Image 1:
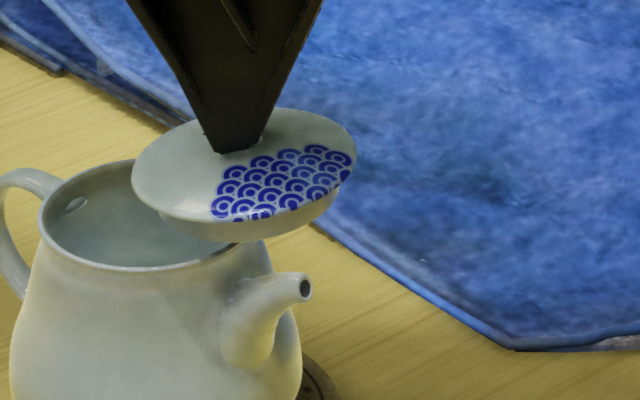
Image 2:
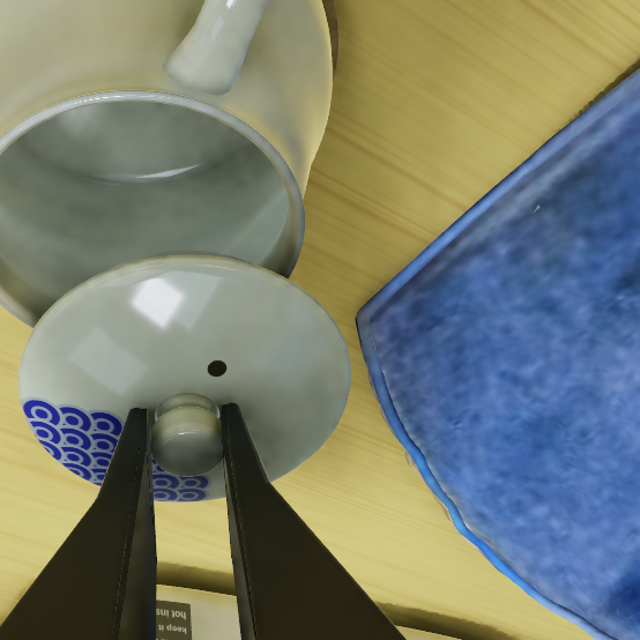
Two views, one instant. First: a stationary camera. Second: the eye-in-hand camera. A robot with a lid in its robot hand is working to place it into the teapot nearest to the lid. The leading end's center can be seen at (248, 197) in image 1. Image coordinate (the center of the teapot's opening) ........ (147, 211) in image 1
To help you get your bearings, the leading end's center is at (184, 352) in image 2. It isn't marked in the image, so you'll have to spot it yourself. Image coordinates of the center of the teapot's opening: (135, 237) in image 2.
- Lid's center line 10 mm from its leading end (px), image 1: (244, 166)
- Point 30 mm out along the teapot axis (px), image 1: (142, 117)
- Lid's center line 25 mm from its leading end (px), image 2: (188, 442)
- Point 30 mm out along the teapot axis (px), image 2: (138, 358)
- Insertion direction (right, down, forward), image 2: [-0.07, -0.74, 0.67]
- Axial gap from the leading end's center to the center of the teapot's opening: 0.37 cm
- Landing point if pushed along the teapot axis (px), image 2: (183, 339)
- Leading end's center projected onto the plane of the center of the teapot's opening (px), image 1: (249, 208)
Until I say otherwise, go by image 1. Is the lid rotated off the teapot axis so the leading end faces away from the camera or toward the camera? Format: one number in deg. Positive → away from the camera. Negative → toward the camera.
-1
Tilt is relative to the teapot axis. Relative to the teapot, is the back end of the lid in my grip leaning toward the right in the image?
No
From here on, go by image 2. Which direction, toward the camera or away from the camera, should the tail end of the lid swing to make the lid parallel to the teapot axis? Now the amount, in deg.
Away, 6 degrees
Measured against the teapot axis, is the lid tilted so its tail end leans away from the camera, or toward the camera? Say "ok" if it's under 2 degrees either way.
Toward
